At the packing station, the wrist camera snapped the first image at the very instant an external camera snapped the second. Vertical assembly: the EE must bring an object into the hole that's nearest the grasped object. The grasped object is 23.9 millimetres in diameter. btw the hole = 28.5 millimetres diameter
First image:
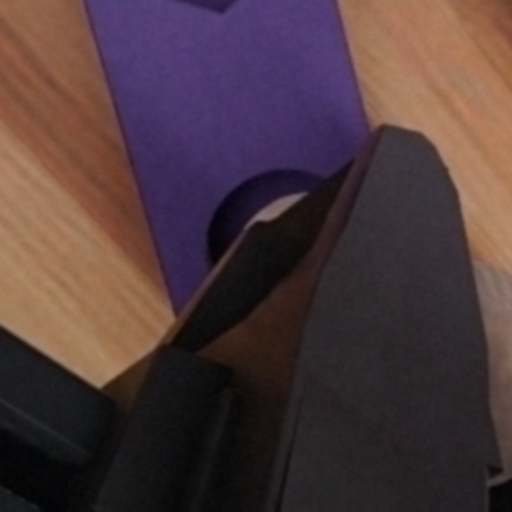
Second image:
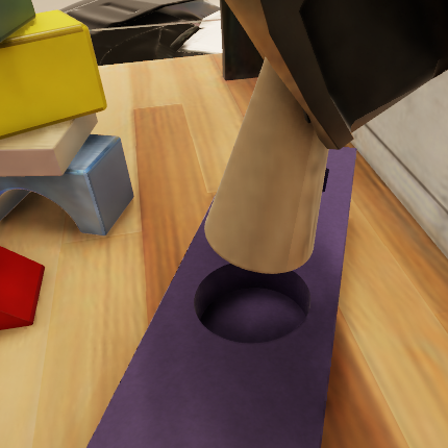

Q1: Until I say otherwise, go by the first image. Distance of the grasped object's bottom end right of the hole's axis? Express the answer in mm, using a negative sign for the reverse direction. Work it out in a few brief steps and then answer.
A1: Leading end at (303, 267), hole at (285, 245)
Gap along the axis ≈ 18.1 mm
Pushed straight in, it lands at (293, 238)
Its miss has a component of 9.9 px right
Scale that way ≈ 5.54 px/mm
Offset = 9.9 / 5.54 = 1.8 mm
Answer: 1.8
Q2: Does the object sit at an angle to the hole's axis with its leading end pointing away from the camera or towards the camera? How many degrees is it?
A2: 1° away
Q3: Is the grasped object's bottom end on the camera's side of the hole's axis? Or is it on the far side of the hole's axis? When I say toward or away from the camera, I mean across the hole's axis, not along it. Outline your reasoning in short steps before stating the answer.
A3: The first image: leading end at (303, 267), hole at (285, 245)
The second image: leading end at (258, 237), hole at (252, 297)
Let g be the gap along the axis, d the offset away from the first image's camera, and s the offset to the right in the first image
s ≈ 1.8 mm
In the first image it looks 4.2 mm out along the axis: 0.27 g + 0.96 d - 0.02 s = 4.2
In the second image it looks 13.1 mm out along the axis: 0.71 g - 0.69 d - 0.14 s = 13.1
Solving: g = 18.1 mm, d = -0.7 mm
Answer: Camera's side
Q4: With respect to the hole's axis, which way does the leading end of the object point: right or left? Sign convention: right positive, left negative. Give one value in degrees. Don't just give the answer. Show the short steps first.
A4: Leading end at (303, 267)
50 mm back along its center line: (459, 367)
If it were straight, that would be at (359, 429)
The difference has a component of 115.5 px right
At about 10.75 px/mm, that's 115.5 / 10.75 = 10.7 mm
Its rear end leans asin(10.7 / 50) = 12° that way, so its leading end points left
Answer: -12
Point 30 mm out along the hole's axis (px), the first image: (301, 301)
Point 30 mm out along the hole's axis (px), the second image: (248, 190)
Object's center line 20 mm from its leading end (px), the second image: (280, 153)
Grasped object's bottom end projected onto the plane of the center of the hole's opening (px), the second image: (259, 296)
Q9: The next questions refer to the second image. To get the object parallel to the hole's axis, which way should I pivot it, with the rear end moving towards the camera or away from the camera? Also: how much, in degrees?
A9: 1° away
